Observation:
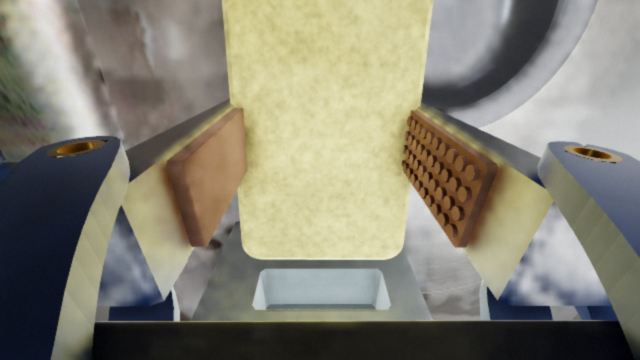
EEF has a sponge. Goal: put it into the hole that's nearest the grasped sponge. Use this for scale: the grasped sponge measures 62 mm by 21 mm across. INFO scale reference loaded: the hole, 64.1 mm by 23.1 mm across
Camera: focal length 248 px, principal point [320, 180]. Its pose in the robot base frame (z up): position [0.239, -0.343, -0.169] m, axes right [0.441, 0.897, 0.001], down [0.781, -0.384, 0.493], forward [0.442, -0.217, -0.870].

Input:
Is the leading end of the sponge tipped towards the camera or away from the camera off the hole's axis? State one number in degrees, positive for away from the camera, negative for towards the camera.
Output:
-13

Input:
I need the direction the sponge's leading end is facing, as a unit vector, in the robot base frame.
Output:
[0.87, -0.44, 0.23]

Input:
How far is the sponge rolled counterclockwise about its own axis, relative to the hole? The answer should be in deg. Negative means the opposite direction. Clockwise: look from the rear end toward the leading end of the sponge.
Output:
1

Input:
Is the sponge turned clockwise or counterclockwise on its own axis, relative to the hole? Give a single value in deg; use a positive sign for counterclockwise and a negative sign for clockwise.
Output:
1

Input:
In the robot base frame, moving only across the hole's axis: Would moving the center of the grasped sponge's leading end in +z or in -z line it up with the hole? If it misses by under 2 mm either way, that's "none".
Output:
-z

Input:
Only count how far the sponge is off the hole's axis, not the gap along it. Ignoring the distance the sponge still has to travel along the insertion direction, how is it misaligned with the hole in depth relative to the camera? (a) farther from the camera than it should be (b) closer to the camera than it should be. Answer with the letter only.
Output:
b

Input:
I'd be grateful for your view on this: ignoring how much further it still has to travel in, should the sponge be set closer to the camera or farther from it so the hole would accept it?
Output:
farther

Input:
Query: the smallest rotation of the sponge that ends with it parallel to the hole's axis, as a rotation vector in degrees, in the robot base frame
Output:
[6, 12, 1]

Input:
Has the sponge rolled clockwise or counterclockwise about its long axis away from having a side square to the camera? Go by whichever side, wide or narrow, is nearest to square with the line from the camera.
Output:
counterclockwise

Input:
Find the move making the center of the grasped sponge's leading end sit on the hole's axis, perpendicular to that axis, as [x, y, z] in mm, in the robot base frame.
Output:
[0.0, -0.1, -3.3]
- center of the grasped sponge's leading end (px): [322, 247]
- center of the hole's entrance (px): [321, 287]
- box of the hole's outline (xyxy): [251, 268, 392, 309]
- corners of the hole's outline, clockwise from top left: [261, 268], [381, 268], [392, 309], [251, 309]
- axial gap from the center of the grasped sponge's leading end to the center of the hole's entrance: 3.00 cm
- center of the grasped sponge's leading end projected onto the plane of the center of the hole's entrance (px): [321, 293]
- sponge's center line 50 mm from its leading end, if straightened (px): [323, 134]
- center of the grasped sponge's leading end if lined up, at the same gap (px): [322, 242]
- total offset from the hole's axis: 0.33 cm
